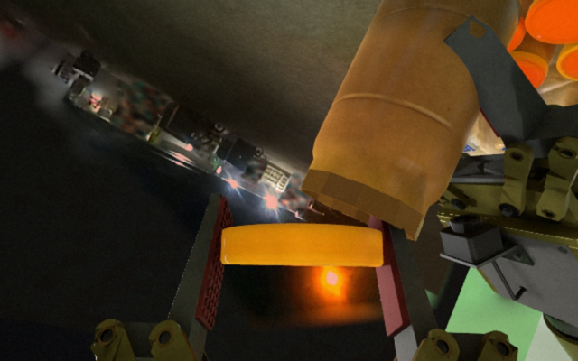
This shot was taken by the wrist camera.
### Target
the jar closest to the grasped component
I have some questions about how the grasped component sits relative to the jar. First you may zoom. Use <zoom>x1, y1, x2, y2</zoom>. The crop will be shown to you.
<zoom>140, 1, 500, 361</zoom>
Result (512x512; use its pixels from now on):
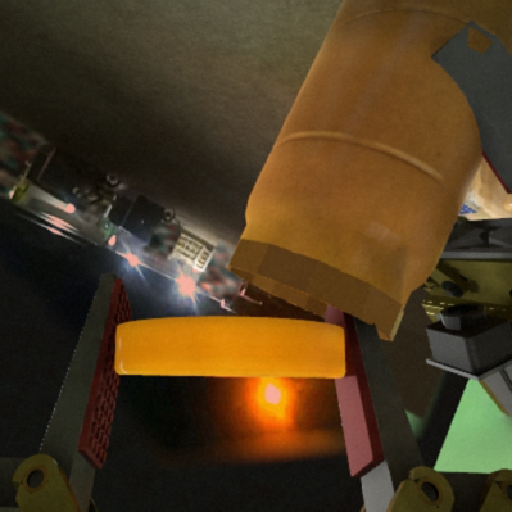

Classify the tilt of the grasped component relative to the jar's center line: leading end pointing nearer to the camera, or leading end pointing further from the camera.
further

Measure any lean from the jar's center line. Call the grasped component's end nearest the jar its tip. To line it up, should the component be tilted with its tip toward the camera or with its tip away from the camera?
Tilt it 7° with its tip toward the camera.

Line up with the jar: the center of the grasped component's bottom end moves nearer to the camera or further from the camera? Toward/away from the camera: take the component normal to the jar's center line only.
further

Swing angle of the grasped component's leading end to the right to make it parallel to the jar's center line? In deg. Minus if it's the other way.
25

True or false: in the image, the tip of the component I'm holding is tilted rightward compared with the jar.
False

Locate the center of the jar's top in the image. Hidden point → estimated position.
(303, 303)

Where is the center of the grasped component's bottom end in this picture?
(228, 331)

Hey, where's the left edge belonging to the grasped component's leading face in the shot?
(121, 330)

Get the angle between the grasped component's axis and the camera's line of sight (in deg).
84

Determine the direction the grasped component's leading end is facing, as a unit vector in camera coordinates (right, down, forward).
[0.02, -0.96, 0.28]

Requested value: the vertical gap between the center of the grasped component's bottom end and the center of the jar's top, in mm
21.4

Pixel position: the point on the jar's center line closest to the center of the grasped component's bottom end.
(280, 354)

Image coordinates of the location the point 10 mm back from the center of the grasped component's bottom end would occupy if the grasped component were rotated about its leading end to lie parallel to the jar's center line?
(216, 358)

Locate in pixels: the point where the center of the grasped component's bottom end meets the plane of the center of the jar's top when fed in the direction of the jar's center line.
(255, 275)
